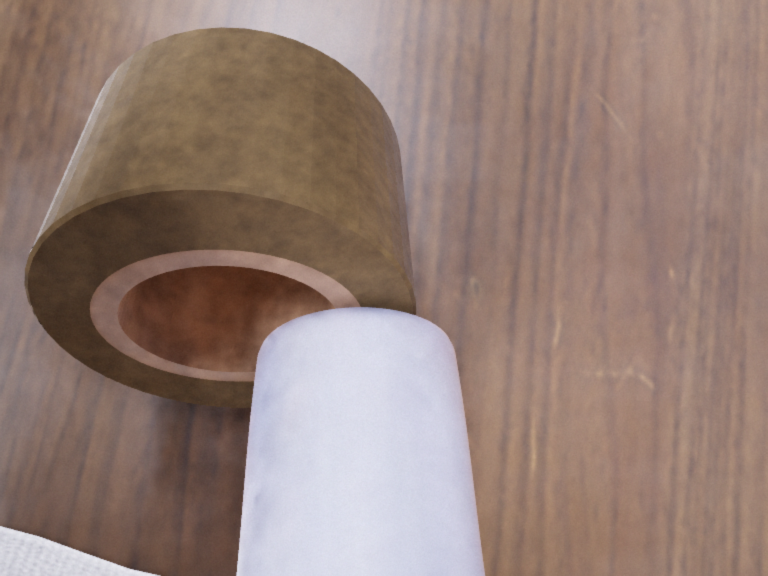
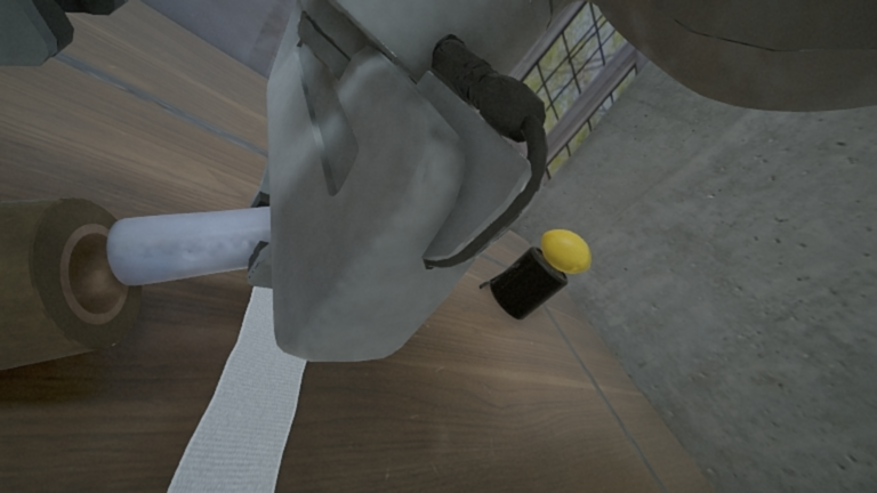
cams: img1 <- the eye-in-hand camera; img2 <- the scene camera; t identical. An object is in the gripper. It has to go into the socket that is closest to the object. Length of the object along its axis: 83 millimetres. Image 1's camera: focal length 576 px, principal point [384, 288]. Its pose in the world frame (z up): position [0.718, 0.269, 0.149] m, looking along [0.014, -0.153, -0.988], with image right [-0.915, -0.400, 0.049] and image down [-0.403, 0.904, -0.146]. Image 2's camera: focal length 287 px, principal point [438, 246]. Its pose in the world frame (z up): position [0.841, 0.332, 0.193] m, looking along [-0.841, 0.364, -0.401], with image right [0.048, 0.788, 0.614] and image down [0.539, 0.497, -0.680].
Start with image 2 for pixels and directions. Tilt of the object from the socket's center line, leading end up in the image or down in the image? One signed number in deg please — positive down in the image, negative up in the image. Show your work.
Leading end at [127, 252]
50 mm back along its center line: [249, 237]
If it were straight, that would be at [249, 238]
The difference has a component of 0.3 px up in the image
At about 1.84 px/mm, that's 0.3 / 1.84 = 0.2 mm
Its back end leans asin(0.2 / 50) = 0° that way
Answer: 0

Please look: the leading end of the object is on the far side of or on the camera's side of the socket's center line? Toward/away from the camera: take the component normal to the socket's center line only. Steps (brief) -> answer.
Image 2: leading end at [127, 252], socket at [99, 272]
Image 1: leading end at [357, 353], socket at [232, 325]
Let g be the gap along the axis, d the offset away from image 2's camera, and s the offset downward in image 2
s ≈ -7.5 mm
In image 2 it looks 9.7 mm out along the axis: 0.9 g + 0.44 d + 0.01 s = 9.7
In image 1 it looks 22.3 mm across the axis (right is positive): 0.87 d - 0.49 s = 22.3
Solving: g = 0.4 mm, d = 21.4 mm
Answer: Far side

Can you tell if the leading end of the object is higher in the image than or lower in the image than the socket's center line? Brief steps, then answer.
Leading end at [127, 252], socket at [99, 272]
Gap along the axis ≈ 0.4 mm
Pushed straight in, it lands at [126, 252]
Its miss has a component of 17.0 px up in the image
Scale that way ≈ 2.26 px/mm
Offset = 17.0 / 2.26 = 7.5 mm
Answer: Higher

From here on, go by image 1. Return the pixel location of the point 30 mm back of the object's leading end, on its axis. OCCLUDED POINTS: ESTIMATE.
[360, 525]

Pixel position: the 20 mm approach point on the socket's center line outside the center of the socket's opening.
[216, 439]

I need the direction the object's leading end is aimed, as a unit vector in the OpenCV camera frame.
[-0.05, -0.78, 0.62]

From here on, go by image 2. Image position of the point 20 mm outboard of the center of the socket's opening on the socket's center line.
[162, 264]

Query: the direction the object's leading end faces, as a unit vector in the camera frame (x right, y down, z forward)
[-0.91, 0.15, -0.39]

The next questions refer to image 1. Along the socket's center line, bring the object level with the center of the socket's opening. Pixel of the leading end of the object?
[357, 351]
